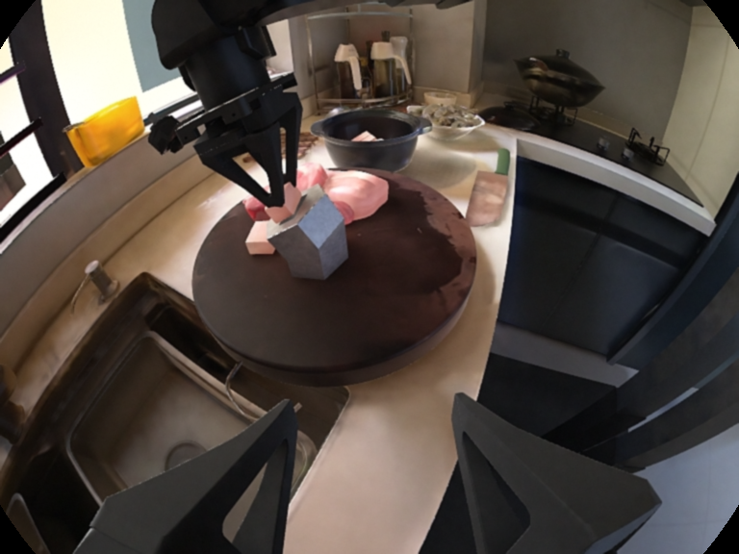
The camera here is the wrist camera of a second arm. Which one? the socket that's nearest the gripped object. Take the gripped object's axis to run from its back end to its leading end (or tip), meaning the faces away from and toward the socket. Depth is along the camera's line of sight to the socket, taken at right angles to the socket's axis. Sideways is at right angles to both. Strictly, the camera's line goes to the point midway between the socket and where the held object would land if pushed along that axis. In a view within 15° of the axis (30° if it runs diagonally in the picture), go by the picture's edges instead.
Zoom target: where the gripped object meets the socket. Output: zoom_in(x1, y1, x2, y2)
zoom_in(230, 150, 330, 250)
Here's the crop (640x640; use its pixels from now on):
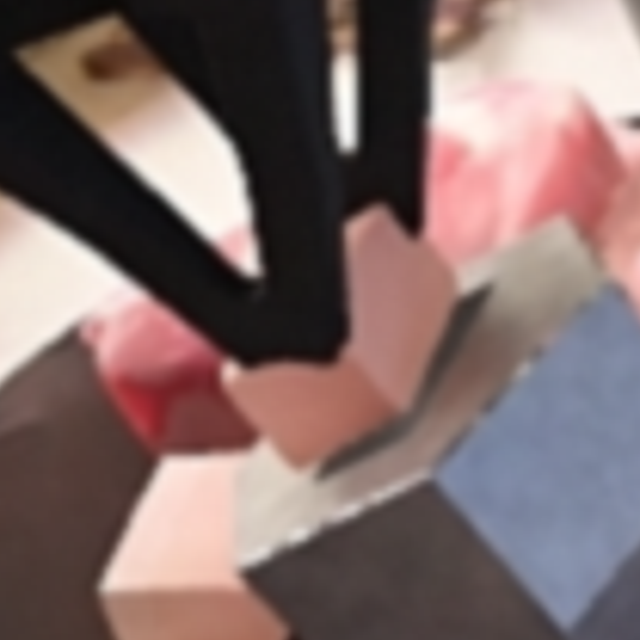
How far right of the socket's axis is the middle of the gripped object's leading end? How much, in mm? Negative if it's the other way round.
-3
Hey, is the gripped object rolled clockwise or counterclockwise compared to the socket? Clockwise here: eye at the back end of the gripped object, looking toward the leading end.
Counterclockwise
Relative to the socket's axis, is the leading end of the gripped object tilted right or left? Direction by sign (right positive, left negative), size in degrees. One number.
-1
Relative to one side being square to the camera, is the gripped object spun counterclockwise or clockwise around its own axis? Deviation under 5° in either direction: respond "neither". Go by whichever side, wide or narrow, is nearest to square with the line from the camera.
Clockwise
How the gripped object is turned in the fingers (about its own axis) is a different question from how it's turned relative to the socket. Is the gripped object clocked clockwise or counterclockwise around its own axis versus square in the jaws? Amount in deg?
Counterclockwise, 7°
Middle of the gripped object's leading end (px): [381, 379]
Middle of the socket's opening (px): [404, 378]
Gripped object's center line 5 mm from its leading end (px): [361, 354]
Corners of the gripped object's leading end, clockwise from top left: [358, 347], [462, 285], [408, 415], [296, 481]
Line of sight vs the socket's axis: 73°
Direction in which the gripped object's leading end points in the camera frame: [0.49, 0.64, 0.59]
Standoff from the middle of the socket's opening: 2 mm
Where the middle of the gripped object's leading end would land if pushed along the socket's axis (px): [390, 389]
